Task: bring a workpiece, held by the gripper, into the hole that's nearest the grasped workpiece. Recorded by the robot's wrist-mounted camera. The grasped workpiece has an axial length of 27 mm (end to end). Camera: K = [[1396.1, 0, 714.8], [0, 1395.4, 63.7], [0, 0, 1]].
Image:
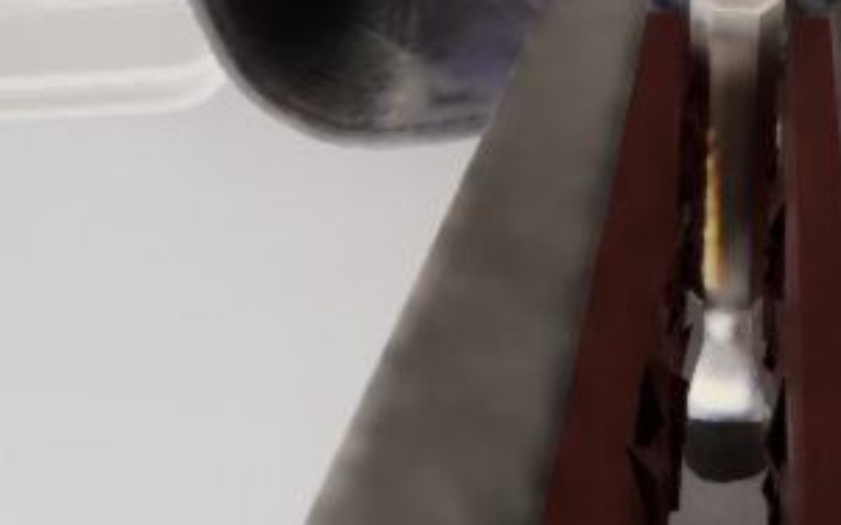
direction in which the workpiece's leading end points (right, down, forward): [-0.02, 0.88, 0.47]
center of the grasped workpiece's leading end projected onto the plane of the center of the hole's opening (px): (731, 438)
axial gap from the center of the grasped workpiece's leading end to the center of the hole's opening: 2 mm
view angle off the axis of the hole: 42°
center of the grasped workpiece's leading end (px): (725, 416)
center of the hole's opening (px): (732, 439)
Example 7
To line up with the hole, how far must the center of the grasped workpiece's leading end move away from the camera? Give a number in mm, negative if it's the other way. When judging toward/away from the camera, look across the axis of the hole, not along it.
0
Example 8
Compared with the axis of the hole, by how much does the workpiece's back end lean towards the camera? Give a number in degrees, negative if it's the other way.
-3
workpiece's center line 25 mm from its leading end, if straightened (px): (625, 67)
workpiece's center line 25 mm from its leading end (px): (736, 36)
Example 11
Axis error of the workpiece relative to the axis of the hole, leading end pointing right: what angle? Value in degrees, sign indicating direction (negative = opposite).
-13
